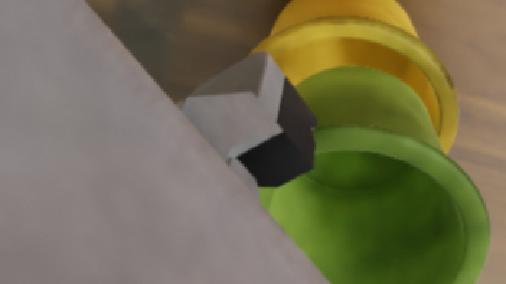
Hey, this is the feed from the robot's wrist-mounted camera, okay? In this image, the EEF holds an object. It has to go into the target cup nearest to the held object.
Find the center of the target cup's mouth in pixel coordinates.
(342, 124)
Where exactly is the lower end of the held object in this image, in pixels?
(352, 132)
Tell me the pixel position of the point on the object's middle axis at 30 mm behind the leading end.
(351, 219)
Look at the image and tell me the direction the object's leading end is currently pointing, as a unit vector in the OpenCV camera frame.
[0.04, -0.43, 0.90]
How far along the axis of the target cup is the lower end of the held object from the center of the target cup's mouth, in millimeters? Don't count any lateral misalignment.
3.3 mm
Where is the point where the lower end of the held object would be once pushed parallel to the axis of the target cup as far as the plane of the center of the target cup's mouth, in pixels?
(352, 123)
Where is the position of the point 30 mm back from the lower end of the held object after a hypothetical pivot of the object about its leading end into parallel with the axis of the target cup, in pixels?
(352, 226)
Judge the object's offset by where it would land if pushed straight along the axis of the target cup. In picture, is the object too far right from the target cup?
Yes
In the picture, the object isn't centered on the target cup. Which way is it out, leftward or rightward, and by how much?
Rightward, 2.3 mm
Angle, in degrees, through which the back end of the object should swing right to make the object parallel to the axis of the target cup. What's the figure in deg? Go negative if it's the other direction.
0.7
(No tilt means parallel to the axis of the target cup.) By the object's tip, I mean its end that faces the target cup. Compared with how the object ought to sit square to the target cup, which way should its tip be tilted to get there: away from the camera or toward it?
Toward it
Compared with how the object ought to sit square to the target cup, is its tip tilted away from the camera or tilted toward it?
Away from the camera
